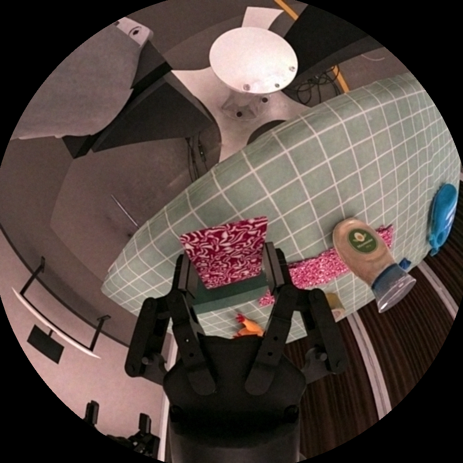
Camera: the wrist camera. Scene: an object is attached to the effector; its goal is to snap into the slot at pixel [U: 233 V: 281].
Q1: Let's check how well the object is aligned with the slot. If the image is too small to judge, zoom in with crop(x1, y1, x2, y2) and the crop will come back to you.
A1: crop(160, 180, 300, 320)
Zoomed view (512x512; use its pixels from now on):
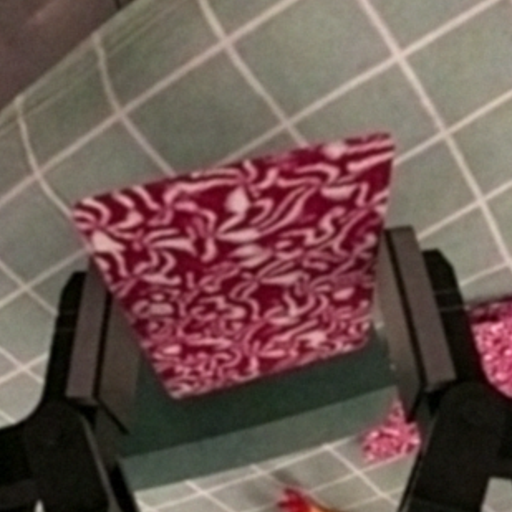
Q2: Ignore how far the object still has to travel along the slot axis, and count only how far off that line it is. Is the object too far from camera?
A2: No
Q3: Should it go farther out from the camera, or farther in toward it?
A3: Farther out from the camera, 16 mm.
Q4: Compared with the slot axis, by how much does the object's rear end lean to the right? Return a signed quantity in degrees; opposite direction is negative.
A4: -1
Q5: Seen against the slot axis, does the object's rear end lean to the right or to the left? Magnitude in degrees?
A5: left, 1 degree
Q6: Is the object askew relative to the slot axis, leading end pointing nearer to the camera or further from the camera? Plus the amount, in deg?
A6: further, 1 degree
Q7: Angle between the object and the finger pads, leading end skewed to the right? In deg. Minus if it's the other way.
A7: 0
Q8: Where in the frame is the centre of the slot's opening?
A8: (268, 372)
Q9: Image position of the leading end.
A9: (270, 373)
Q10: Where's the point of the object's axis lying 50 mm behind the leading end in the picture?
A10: (253, 282)
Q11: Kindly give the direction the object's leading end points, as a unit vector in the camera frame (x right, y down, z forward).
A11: [0.08, 0.64, 0.76]
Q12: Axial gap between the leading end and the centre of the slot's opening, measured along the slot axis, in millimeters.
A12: 35 mm
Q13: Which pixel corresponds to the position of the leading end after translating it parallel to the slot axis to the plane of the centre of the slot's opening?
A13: (276, 415)
